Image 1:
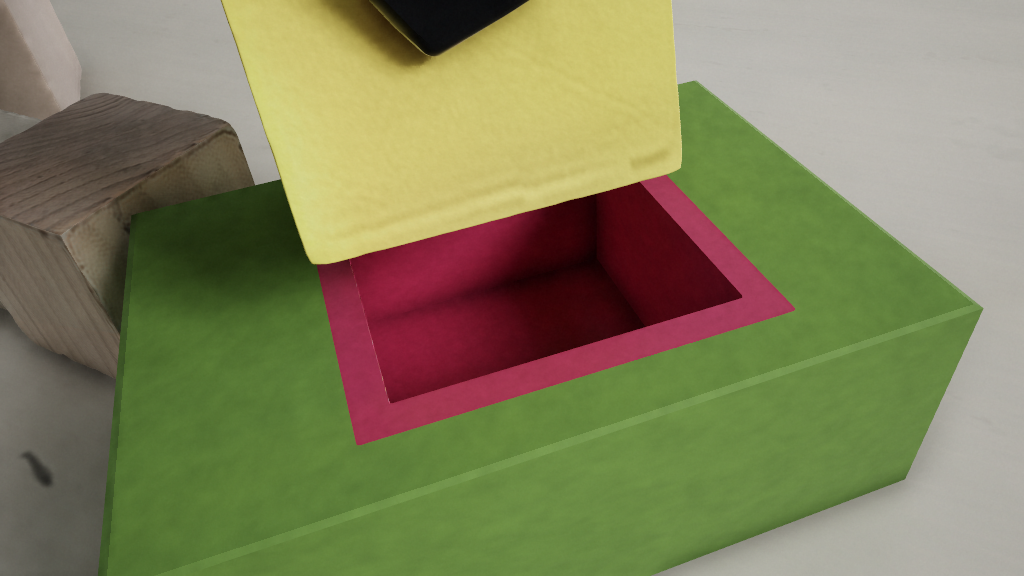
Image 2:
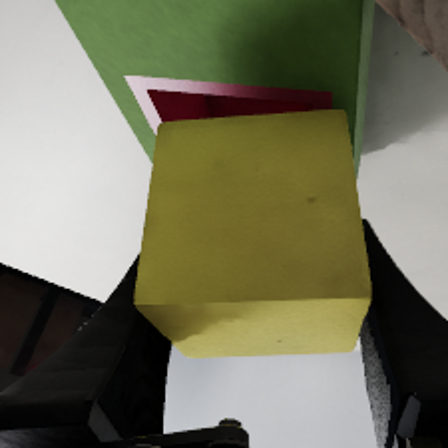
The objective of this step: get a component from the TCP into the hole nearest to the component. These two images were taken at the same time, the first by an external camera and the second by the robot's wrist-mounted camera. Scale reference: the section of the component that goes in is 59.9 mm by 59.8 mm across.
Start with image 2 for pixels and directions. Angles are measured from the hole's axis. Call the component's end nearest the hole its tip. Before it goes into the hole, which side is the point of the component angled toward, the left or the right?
It's angled toward the left.

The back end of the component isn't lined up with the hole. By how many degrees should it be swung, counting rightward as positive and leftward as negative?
-13.4°

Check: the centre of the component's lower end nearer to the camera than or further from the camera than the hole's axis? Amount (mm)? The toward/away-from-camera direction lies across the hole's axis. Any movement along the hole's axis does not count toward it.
Nearer, 8 mm

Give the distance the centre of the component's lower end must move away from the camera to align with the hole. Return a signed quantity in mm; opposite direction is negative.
8

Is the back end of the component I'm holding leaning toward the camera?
Yes.

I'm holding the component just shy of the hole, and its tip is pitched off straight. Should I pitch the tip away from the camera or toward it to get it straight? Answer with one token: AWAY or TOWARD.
TOWARD

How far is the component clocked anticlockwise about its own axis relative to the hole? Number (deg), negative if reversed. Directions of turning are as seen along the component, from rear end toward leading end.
-2.4
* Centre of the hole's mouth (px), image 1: (513, 242)
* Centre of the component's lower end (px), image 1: (466, 167)
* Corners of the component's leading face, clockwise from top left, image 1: (307, 164), (565, 100), (684, 171), (310, 270)
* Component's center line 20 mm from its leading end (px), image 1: (442, 59)
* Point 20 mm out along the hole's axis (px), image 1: (504, 149)
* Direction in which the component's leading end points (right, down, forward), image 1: [0.18, 0.87, 0.45]
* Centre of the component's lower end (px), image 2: (258, 169)
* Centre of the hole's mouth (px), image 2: (240, 148)
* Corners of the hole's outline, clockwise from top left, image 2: (144, 88), (313, 103), (318, 197), (189, 179)
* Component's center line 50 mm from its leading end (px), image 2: (260, 300)
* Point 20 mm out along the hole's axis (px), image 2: (226, 191)
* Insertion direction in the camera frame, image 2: [0.24, -0.85, 0.46]
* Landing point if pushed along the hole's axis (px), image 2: (265, 144)
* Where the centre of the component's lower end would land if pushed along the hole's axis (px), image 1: (473, 217)

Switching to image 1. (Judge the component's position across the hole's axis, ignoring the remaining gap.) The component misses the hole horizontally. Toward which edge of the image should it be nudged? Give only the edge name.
right

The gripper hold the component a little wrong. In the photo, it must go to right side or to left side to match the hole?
Right side

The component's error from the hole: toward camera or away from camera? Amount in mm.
Away from camera, 10 mm.

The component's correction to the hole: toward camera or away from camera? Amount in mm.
Toward camera, 10 mm.

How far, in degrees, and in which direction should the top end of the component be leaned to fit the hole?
4.6° to the right

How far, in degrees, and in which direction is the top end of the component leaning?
4.6° to the left
